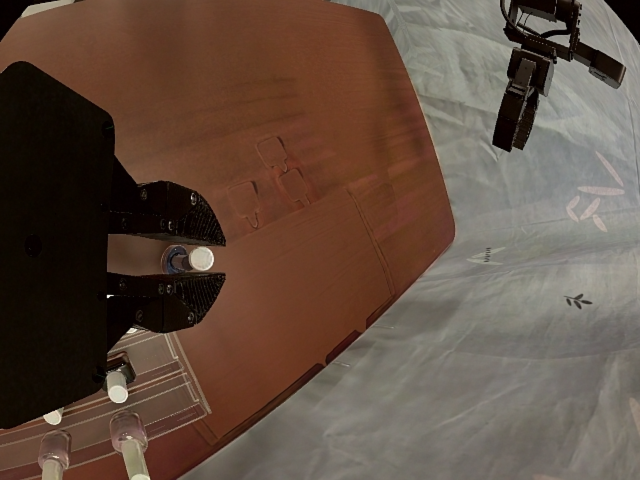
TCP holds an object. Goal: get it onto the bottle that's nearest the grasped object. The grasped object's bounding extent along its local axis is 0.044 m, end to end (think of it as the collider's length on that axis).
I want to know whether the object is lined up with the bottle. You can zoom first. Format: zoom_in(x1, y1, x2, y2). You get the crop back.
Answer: zoom_in(160, 220, 260, 320)
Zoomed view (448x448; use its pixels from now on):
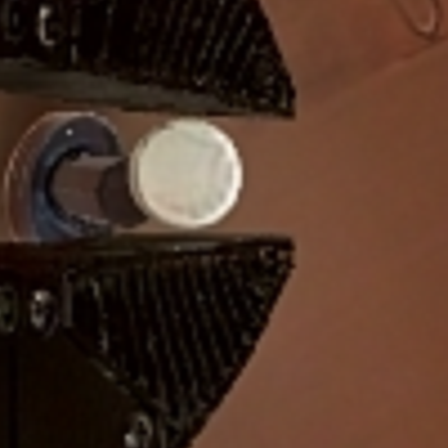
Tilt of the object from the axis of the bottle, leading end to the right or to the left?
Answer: right
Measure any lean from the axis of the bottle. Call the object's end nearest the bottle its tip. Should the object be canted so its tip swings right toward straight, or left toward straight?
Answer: Left
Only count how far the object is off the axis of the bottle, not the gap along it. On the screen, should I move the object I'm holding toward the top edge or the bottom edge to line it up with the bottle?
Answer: bottom
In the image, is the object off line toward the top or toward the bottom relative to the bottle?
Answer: Toward the top
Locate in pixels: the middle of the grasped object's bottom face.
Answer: (179,174)
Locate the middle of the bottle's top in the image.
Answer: (129,193)
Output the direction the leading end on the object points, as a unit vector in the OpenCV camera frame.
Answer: [-0.42, 0.06, 0.91]
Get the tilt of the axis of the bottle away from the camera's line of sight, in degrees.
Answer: 14.4°
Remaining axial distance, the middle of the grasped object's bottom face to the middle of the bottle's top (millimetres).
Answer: Can't tell exactly when looking along the axis: probably 11 to 37 mm. A side view would help.
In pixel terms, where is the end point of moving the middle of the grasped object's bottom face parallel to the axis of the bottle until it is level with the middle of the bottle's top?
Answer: (141,172)
